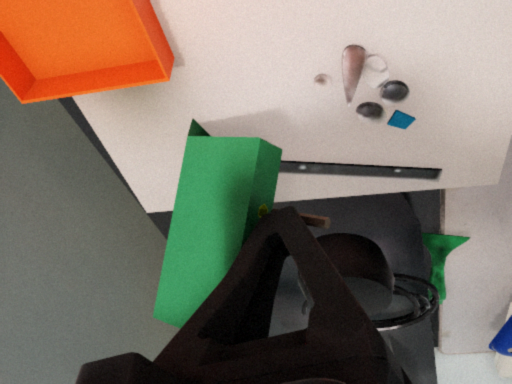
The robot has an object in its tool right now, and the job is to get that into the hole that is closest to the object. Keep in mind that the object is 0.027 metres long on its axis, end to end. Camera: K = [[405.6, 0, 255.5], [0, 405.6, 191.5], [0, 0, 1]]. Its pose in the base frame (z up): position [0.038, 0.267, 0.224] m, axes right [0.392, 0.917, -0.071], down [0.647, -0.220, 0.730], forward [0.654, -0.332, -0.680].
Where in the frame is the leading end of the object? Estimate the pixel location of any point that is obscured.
(273, 213)
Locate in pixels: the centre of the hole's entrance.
(263, 211)
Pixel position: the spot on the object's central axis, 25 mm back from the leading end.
(323, 222)
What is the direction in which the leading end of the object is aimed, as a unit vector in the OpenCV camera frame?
[-0.73, -0.10, 0.68]
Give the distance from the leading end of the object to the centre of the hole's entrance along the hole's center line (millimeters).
2.4 mm
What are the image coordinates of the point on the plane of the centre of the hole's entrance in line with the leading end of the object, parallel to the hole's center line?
(268, 213)
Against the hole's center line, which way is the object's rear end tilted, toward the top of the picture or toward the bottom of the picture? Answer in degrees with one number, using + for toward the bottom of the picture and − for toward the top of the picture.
1
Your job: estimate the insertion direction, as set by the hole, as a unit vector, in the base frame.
[0.00, -0.92, -0.40]
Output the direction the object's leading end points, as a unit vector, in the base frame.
[0.10, -0.87, -0.48]
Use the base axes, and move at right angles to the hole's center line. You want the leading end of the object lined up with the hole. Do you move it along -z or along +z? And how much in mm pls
+z, 1.9 mm
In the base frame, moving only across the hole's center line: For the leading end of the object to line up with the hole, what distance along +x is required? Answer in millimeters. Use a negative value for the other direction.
-3.4
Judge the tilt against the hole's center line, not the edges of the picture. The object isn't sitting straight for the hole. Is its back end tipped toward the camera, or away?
Toward
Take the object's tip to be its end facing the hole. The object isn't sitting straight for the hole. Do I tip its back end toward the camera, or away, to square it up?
Away
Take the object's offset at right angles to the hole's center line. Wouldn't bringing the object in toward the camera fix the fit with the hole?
Yes
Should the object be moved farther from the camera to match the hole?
No
